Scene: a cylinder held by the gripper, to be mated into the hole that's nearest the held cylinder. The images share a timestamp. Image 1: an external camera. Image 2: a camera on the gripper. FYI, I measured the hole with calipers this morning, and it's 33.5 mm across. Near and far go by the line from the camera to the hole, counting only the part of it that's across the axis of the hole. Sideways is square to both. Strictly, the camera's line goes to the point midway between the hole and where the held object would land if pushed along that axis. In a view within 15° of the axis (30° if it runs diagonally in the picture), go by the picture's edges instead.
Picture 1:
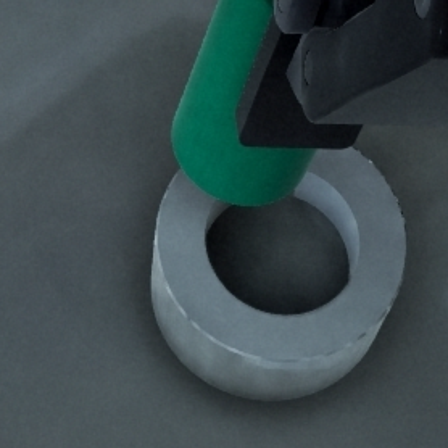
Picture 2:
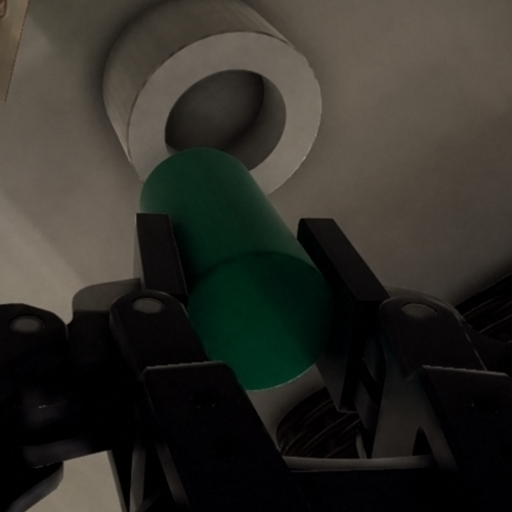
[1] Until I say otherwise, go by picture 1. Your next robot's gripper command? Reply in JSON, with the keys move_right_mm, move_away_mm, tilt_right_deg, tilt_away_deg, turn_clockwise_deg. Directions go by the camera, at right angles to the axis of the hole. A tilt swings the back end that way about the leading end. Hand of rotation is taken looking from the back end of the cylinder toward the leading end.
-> {"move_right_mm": 13.1, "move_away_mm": -9.6, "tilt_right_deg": -6, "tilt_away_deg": -11, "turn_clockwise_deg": 0}
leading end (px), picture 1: (240, 144)
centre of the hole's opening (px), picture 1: (282, 239)
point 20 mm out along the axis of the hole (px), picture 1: (292, 205)
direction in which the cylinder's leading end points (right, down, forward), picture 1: [-0.22, 0.41, 0.88]
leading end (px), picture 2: (197, 201)
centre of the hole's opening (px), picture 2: (225, 127)
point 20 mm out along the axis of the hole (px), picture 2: (252, 163)
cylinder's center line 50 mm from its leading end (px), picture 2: (239, 300)
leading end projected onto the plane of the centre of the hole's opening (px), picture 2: (174, 161)
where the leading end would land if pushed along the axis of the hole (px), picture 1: (232, 183)
